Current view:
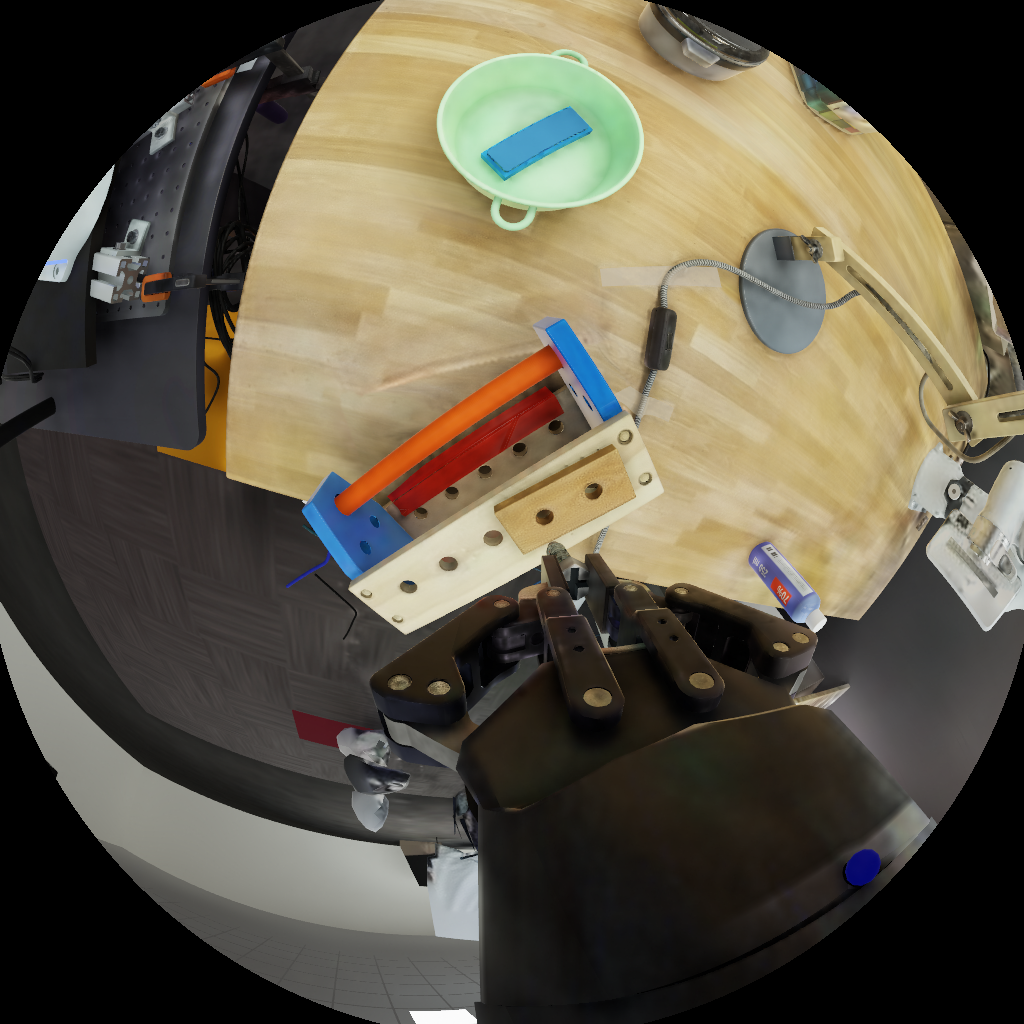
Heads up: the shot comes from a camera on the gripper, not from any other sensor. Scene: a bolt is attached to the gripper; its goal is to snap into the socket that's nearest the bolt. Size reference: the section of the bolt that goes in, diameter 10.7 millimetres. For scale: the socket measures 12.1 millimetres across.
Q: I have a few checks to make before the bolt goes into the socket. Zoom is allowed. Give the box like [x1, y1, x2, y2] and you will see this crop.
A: [460, 450, 620, 610]
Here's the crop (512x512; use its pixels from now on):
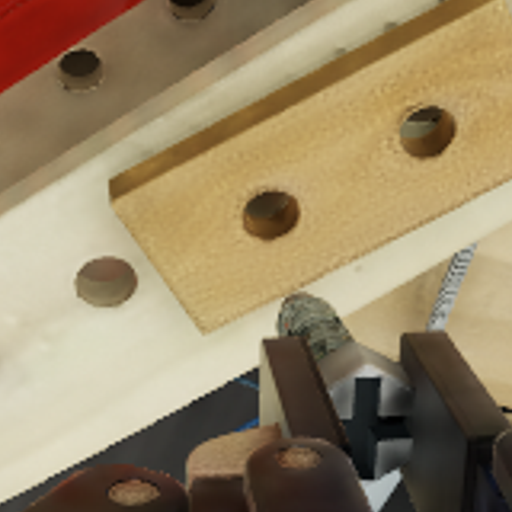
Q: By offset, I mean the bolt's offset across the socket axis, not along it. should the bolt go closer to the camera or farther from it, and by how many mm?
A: farther from the camera, 3 mm
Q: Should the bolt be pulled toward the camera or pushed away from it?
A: pushed
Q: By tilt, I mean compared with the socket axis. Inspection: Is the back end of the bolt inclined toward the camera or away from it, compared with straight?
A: The back end is inclined 18° toward the camera.
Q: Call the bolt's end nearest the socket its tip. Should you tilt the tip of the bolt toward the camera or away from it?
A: toward
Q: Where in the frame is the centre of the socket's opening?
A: (271, 216)
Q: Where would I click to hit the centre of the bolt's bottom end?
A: (299, 309)
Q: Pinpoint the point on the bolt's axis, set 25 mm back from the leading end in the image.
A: (327, 361)
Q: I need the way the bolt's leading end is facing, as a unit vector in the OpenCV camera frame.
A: [-0.08, -0.24, 0.97]
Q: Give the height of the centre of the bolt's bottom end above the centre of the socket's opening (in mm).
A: 35
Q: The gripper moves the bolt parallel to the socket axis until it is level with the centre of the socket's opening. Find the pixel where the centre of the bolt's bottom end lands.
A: (265, 205)
